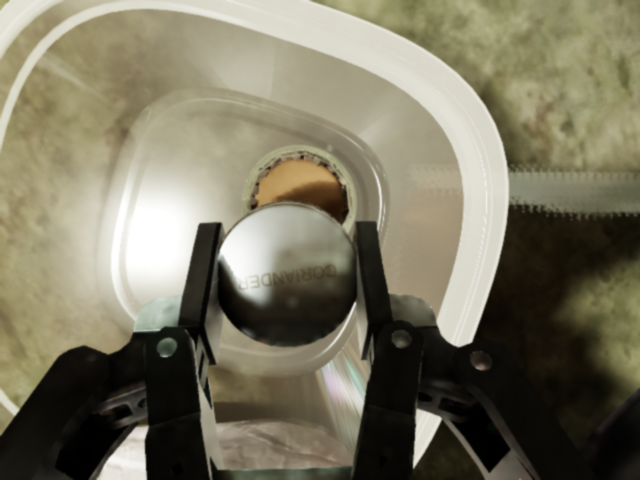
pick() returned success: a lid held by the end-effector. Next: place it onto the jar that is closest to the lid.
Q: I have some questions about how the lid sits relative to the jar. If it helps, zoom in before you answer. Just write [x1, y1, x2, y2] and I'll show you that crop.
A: [140, 90, 470, 420]
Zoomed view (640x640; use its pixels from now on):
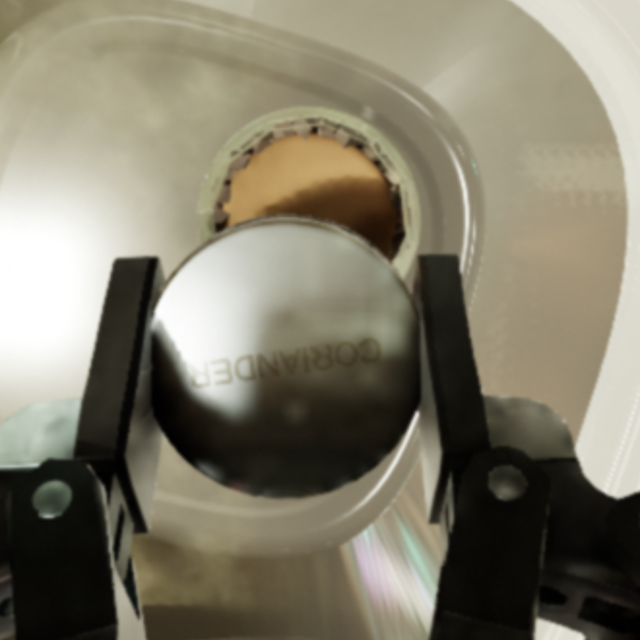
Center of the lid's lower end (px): (287, 347)
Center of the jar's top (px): (308, 227)
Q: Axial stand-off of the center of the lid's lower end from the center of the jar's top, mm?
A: Can't tell exactly from nearly end-on: roughly 0 to 15 mm. A look from the side would settle it.
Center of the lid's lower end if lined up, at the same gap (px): (307, 229)
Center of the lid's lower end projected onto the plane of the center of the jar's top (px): (288, 342)
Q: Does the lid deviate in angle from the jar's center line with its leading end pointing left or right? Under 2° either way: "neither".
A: neither
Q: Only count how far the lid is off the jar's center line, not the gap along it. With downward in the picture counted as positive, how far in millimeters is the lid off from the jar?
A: +19.9 mm
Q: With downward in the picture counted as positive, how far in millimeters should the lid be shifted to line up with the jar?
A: -19.9 mm
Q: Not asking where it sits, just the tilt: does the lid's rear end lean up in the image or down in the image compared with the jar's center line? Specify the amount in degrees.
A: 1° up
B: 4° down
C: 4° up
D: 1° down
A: C
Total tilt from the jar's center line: 4°
